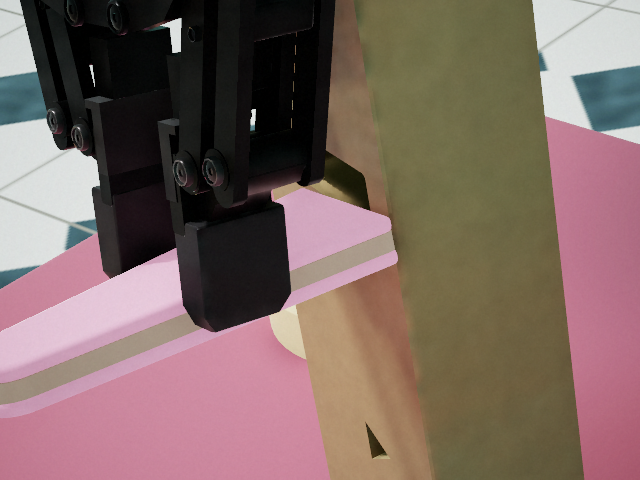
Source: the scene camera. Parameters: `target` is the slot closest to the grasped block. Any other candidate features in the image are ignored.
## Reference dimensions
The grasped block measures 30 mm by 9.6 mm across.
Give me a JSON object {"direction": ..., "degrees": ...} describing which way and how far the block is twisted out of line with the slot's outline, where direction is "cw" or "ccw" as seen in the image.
{"direction": "ccw", "degrees": 8}
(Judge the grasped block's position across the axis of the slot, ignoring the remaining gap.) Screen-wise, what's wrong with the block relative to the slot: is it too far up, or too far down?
It's too far down on the screen.
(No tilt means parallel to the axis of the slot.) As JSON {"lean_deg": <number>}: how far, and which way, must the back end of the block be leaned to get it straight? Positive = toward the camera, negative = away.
{"lean_deg": -5}
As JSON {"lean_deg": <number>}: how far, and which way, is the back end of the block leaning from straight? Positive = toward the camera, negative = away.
{"lean_deg": 5}
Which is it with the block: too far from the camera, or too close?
Too close to the camera, 13.1 mm.
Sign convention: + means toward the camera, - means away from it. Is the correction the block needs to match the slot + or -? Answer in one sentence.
The correction is -.
